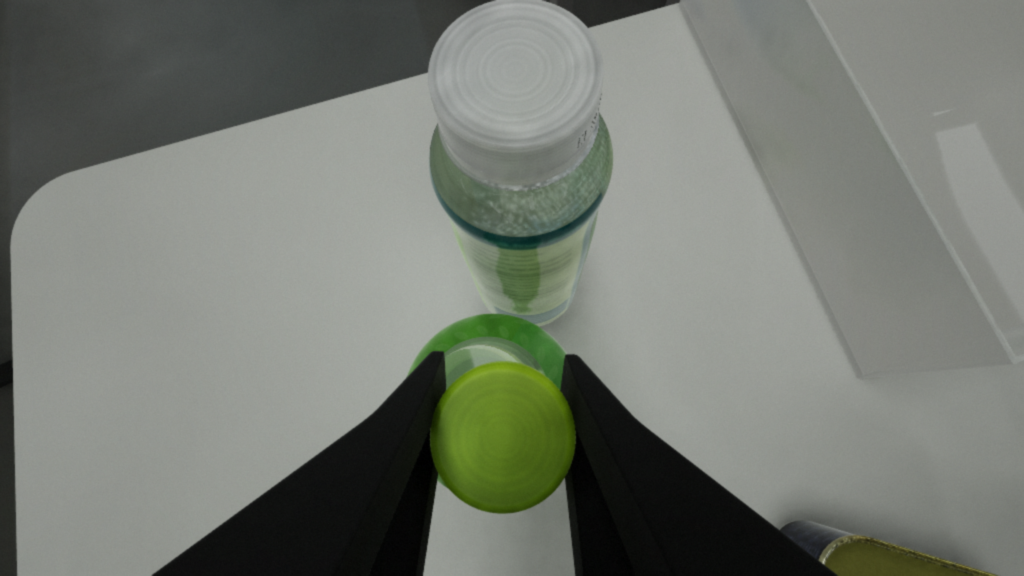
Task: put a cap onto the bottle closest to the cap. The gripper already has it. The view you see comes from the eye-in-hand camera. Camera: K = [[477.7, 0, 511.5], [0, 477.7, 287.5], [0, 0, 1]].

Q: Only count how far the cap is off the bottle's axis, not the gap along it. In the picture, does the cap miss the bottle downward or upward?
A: It misses downward in the picture.
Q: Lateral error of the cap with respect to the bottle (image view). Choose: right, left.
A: Right
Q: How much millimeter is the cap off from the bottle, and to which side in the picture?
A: 9 mm to the right
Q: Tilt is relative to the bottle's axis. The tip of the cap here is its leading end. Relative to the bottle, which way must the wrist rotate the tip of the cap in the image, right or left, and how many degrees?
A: Right, 4 degrees
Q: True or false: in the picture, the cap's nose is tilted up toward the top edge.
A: True
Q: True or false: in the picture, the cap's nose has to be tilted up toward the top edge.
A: False
